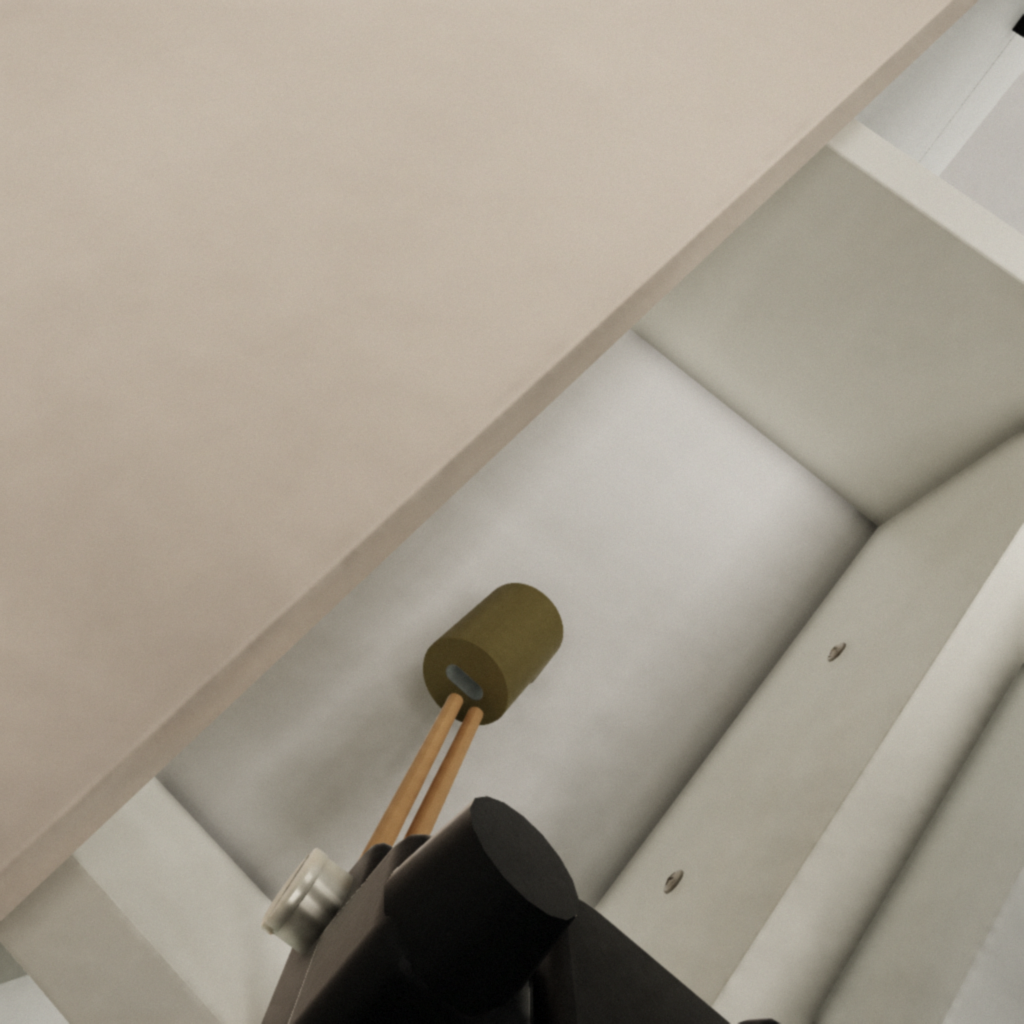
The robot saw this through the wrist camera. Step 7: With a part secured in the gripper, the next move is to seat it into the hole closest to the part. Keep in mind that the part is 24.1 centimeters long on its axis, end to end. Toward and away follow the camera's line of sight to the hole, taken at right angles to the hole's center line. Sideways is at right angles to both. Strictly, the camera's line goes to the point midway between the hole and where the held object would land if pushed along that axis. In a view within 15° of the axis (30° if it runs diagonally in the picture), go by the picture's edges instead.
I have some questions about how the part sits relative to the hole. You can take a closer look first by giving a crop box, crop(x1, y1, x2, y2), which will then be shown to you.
crop(340, 610, 520, 790)
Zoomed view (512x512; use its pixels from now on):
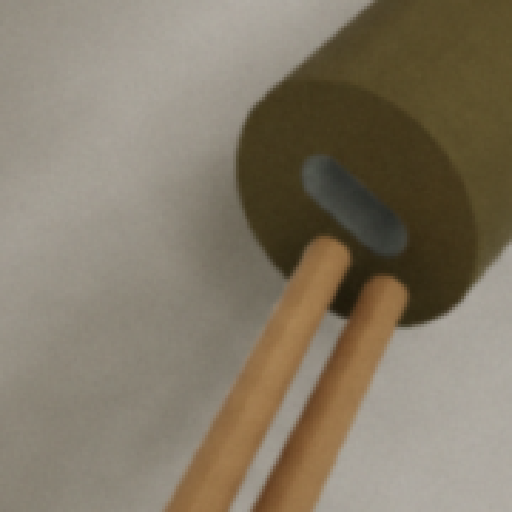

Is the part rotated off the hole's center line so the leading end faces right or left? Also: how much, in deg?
left, 12°

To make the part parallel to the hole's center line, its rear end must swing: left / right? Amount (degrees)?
left, 12°

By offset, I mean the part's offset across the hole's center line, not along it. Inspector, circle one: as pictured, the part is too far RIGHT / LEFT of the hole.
Right

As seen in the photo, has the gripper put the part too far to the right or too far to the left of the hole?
It has put it too far to the right.
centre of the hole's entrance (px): (353, 206)
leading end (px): (360, 268)
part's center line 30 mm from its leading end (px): (261, 468)
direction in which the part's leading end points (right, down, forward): [0.27, -0.43, 0.86]
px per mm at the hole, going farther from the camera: 6.7
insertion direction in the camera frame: [0.45, -0.32, 0.83]

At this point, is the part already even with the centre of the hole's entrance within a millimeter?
no
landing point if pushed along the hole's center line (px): (385, 242)
